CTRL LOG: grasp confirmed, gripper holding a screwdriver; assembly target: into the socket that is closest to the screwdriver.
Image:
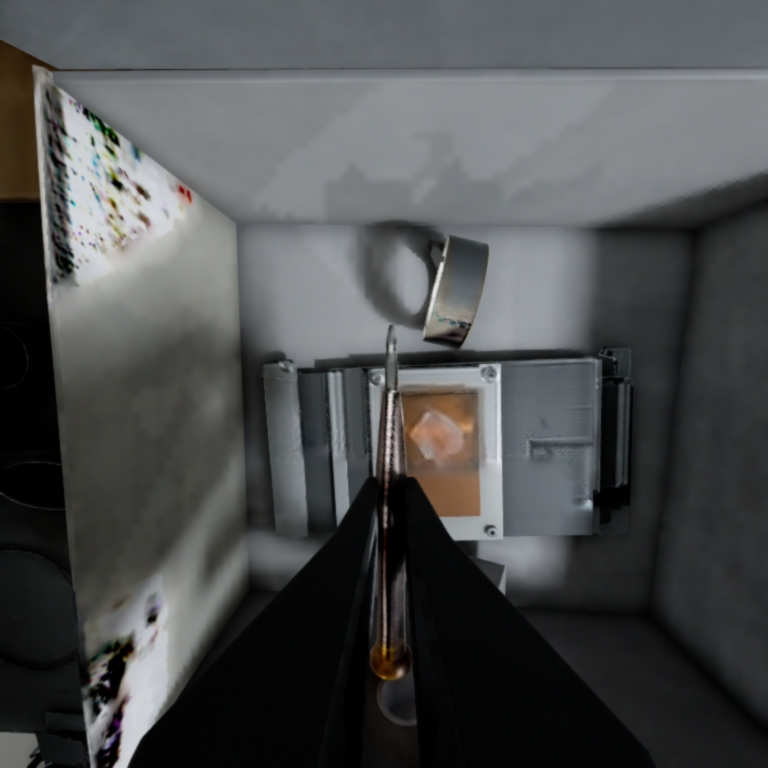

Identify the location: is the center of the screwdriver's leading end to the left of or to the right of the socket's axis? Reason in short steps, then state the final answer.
Leading end at [391, 664], socket at [405, 694]
Gap along the axis ≈ 5.8 mm
Pushed straight in, it lands at [391, 680]
Its miss has a component of 14.8 px to the left
Scale that way ≈ 3.17 px/mm
Offset = 14.8 / 3.17 = 4.7 mm
Answer: Left
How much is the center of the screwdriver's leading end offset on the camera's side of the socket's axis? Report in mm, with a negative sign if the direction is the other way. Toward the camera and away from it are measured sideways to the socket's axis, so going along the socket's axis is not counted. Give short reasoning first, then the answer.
Leading end at [391, 664], socket at [405, 694]
Gap along the axis ≈ 5.8 mm
Pushed straight in, it lands at [391, 680]
Its miss has a component of 12.8 px further from the camera
Scale that way ≈ 3.06 px/mm
Offset = 12.8 / 3.06 = 4.2 mm
Answer: -4.2
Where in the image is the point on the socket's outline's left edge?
[381, 693]
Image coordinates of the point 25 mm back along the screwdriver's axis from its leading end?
[391, 591]
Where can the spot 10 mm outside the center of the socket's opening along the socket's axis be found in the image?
[406, 664]
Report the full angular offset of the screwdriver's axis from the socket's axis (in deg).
0
